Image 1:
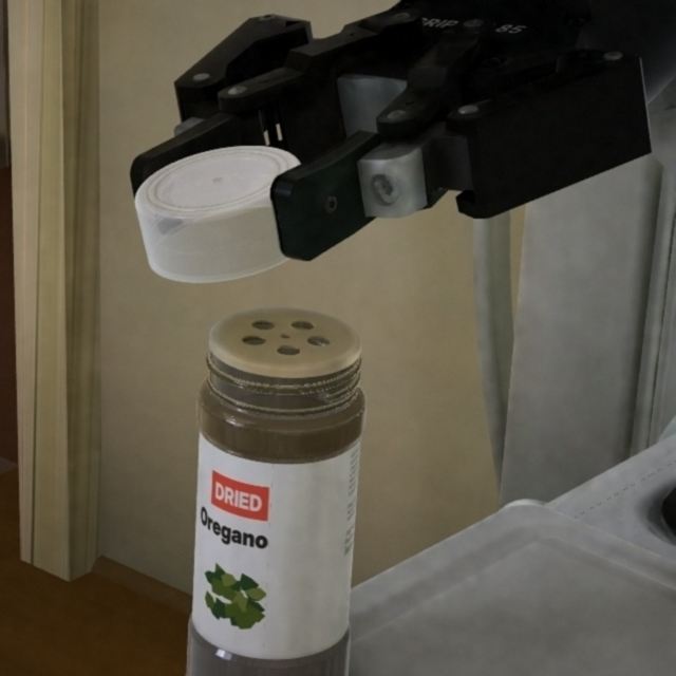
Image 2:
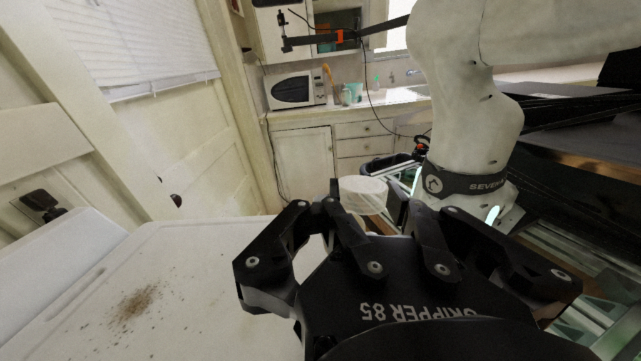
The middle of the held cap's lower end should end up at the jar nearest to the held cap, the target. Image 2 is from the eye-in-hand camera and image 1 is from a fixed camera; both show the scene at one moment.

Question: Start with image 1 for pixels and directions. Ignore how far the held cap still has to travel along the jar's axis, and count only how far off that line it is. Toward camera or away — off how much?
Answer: 6.8 mm away from the camera.
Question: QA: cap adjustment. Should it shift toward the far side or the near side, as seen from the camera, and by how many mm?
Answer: Near side, 6.8 mm
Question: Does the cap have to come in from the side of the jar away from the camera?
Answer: Yes
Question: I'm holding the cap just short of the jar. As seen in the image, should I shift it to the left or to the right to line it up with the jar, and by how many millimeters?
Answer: To the right, 14.8 mm
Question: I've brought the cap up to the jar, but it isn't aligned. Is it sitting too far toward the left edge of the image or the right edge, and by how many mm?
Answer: The left edge, 14.8 mm
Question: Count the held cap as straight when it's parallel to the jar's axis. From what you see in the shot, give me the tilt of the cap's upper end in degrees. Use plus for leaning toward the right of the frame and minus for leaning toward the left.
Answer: -13.6°
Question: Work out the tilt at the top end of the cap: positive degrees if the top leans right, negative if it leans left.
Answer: -13.6°
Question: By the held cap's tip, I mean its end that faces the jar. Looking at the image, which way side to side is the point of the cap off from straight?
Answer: Right
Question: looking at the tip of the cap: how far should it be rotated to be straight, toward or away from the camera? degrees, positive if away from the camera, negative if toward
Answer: -2.7°
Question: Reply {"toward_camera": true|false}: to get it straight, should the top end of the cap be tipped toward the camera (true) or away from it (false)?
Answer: {"toward_camera": false}
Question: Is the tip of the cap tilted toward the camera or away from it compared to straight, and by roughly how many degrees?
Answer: Away from the camera, 2.7°
